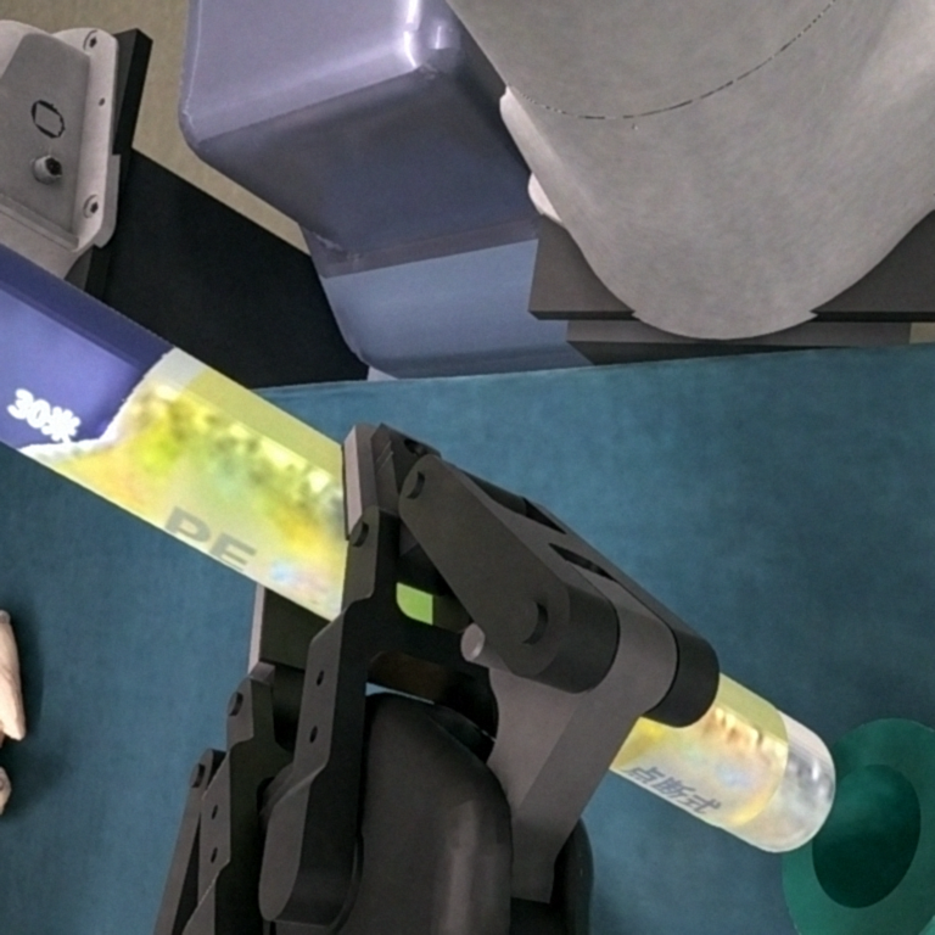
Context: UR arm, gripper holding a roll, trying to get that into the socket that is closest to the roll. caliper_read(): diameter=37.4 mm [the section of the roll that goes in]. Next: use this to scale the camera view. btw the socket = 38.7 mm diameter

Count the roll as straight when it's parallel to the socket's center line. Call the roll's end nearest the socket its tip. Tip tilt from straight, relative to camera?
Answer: 11.5° away from the camera.
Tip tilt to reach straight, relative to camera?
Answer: 11.5° toward the camera.
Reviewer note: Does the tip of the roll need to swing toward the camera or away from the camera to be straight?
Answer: The tip needs to swing 11.5° toward the camera.
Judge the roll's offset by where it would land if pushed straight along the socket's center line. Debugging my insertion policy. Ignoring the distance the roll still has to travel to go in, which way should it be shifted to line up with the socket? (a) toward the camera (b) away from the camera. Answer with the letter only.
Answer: a
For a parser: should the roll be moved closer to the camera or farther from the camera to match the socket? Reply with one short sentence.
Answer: It should be moved closer to the camera.
